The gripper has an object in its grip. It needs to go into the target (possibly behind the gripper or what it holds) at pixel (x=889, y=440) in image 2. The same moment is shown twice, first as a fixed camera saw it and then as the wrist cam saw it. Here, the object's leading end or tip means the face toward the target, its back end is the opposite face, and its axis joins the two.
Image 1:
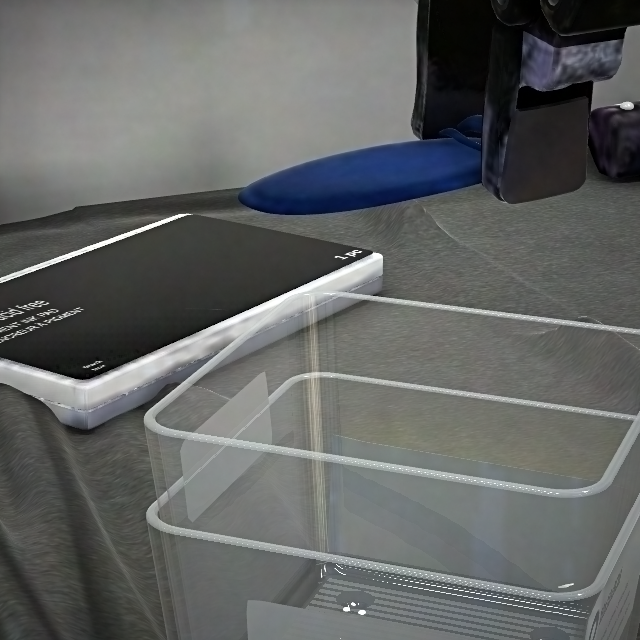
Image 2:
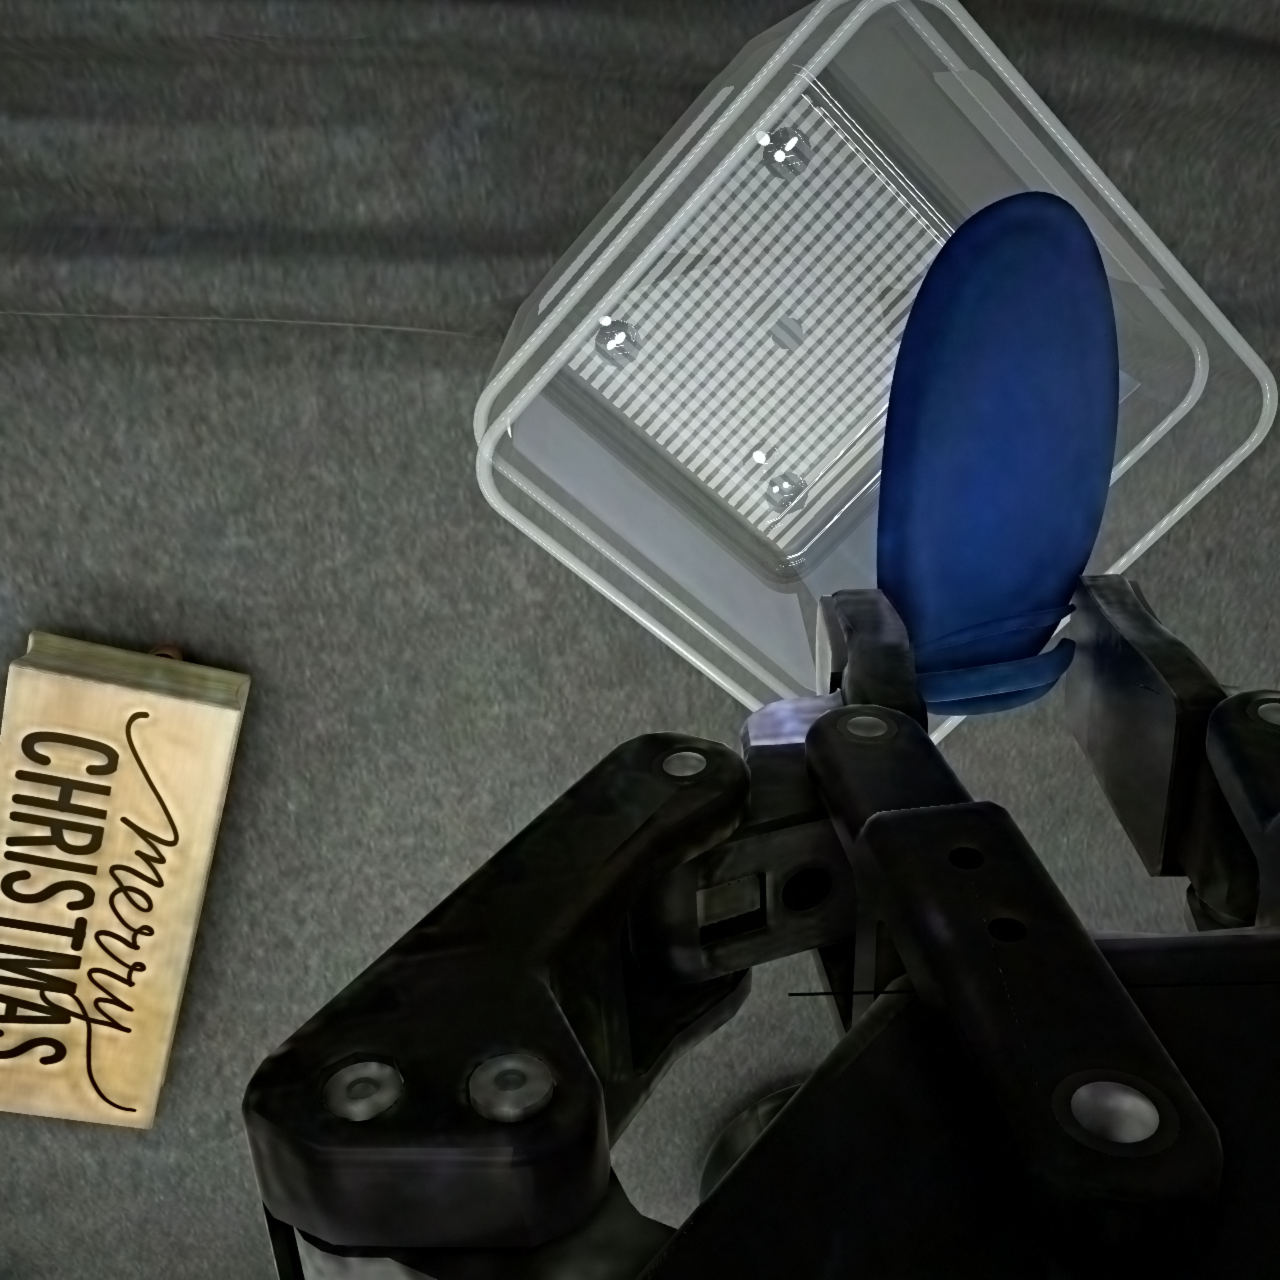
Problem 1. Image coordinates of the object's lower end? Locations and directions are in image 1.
(387, 175)
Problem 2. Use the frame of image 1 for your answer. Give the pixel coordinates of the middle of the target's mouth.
(427, 377)
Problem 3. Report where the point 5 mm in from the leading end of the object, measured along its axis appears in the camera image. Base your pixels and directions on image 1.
(386, 153)
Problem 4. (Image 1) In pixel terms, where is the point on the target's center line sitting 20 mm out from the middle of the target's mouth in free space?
(430, 292)
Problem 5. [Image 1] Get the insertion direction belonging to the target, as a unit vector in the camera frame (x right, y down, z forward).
[-0.01, 0.94, 0.33]
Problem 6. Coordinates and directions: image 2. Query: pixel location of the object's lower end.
(995, 468)
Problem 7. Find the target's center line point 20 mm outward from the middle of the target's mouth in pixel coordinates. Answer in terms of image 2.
(928, 481)
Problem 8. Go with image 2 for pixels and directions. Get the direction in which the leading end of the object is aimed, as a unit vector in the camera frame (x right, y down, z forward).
[0.01, -0.34, 0.94]
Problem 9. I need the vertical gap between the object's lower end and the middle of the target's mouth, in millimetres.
48.4
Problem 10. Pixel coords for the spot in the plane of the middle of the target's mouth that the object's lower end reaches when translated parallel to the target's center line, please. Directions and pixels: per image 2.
(883, 368)
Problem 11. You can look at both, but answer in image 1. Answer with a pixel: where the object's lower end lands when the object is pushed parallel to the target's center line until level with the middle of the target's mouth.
(383, 387)
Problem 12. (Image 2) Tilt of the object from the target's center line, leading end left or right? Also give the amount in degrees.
8 degrees right
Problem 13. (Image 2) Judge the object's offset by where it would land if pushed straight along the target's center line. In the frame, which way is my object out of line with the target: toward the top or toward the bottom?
top
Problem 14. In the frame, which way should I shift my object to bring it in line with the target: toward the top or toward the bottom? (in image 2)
bottom
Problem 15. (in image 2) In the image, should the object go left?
No
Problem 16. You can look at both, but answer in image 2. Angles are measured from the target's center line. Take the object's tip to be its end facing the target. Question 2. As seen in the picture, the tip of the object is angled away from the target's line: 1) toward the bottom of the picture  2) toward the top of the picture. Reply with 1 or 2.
1
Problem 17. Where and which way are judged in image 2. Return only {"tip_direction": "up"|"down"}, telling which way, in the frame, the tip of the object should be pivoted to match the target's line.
{"tip_direction": "up"}
